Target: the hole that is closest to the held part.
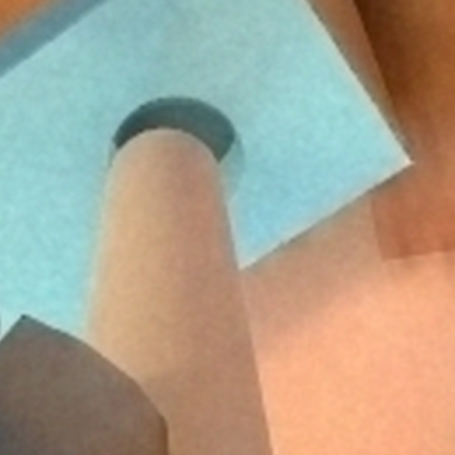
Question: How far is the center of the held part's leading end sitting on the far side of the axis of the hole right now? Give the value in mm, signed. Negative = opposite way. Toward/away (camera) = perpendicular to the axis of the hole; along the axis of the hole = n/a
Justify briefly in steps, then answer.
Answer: Leading end at x=164, y=184, hole at x=176, y=161
Gap along the axis ≈ 12.0 mm
Pushed straight in, it lands at x=162, y=150
Its miss has a component of 12.6 px towards the camera
Scale that way ≈ 6.78 px/mm
Offset = 12.6 / 6.78 = 1.9 mm
Answer: -1.9
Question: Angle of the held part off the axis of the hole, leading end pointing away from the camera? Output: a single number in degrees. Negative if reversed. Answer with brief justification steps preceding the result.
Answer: If it were straight, the held part would be seen about 23° from end-on
It's seen about 14° from end-on
Its rear end leans 23 - 14 = 9° towards the camera, so its leading end points away from the camera
Answer: 9
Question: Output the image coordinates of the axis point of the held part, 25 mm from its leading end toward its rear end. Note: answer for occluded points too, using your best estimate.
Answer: x=166, y=236
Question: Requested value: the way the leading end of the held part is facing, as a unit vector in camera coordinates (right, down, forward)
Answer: [0.00, -0.37, 0.93]
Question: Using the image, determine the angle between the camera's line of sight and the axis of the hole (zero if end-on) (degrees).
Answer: 22°
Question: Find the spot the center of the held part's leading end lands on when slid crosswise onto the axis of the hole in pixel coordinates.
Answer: x=178, y=197
